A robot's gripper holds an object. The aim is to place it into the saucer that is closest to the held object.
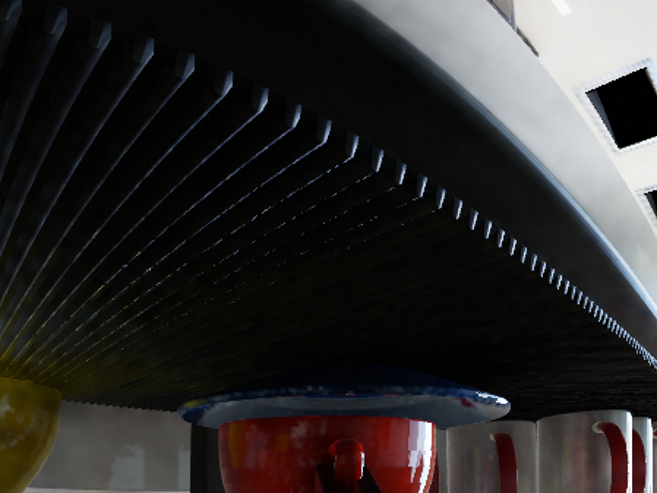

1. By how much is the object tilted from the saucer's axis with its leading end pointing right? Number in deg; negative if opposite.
1
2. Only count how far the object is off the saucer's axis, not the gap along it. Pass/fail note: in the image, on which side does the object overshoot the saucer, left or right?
Left
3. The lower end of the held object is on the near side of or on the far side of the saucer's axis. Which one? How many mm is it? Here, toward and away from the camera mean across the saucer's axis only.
Hard to tell from this view: probably between 17 mm to the near side and 7 mm to the far side. I'd look again from closer, or from another side.
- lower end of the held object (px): [327, 426]
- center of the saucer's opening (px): [339, 418]
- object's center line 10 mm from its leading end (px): [327, 449]
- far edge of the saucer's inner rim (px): [338, 431]
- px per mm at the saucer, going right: 2.3
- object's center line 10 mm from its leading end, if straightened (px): [327, 449]
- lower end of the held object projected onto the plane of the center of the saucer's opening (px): [327, 418]
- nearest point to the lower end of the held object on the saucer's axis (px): [340, 426]
